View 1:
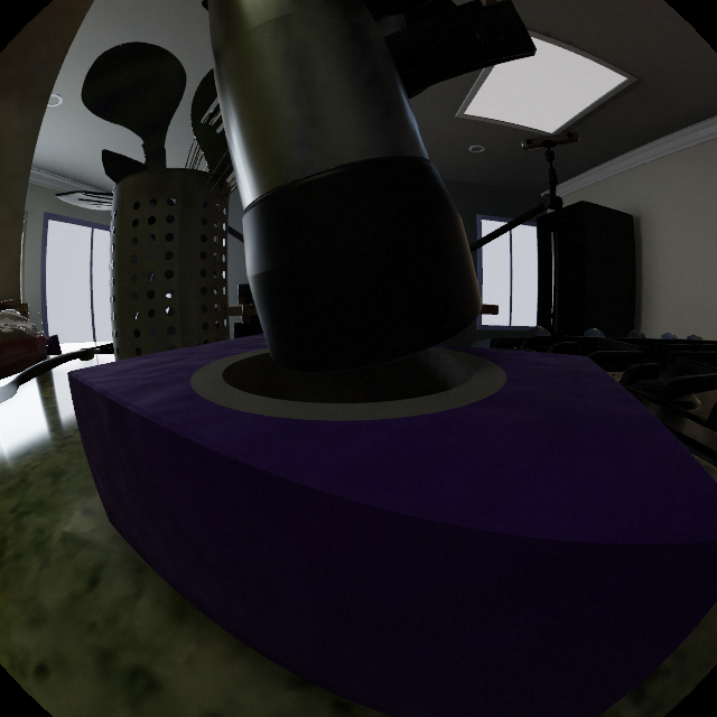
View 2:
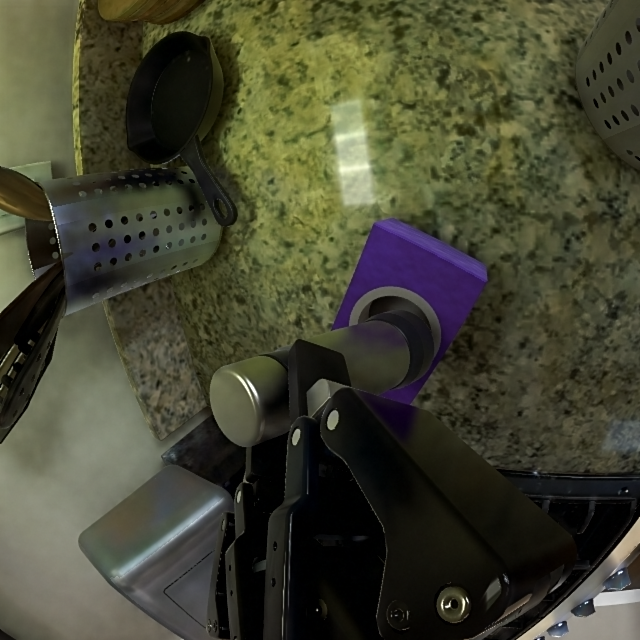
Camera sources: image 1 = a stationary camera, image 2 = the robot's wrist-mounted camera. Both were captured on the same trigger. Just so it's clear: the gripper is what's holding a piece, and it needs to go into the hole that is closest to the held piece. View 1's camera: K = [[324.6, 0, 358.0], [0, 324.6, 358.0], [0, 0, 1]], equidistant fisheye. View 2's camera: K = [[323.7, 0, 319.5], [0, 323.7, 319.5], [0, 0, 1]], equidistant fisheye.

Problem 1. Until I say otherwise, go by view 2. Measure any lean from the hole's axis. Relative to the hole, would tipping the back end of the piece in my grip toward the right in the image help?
Yes
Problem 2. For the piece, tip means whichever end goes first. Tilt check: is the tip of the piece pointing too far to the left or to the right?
right
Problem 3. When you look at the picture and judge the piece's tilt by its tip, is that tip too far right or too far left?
The tip is too far right.
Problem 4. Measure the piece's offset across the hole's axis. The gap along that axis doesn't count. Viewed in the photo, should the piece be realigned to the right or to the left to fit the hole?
Left
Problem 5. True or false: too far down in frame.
True
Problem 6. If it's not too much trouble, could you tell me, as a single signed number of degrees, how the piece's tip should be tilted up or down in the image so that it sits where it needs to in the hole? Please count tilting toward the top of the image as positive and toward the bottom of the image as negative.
+13°
